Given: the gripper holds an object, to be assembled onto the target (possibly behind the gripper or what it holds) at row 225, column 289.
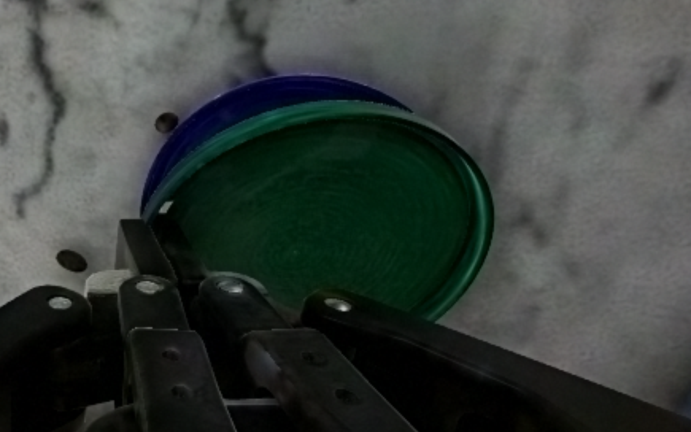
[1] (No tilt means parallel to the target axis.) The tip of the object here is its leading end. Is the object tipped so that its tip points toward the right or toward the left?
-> Its tip points toward the left.

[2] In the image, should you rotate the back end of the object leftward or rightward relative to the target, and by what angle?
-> Leftward, 7°

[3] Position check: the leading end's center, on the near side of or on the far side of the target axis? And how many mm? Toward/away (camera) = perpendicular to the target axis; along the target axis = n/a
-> 1.2 mm to the near side

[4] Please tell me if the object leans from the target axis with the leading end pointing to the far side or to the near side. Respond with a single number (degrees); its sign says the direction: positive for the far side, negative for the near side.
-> -18

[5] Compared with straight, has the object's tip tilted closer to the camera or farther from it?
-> Closer to the camera.

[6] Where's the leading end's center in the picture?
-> (295, 246)

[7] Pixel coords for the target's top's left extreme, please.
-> (141, 248)

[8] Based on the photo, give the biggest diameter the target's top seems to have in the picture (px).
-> 325

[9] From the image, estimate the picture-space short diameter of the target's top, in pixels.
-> 277

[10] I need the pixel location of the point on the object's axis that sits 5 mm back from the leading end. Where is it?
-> (300, 258)

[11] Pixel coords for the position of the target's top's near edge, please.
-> (259, 80)

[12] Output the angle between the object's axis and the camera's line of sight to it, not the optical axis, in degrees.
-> 42

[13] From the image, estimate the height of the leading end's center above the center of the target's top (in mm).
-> 19.1

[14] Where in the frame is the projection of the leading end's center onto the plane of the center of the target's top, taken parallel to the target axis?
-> (290, 221)

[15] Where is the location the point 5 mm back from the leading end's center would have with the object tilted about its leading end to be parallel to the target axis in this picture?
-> (296, 254)
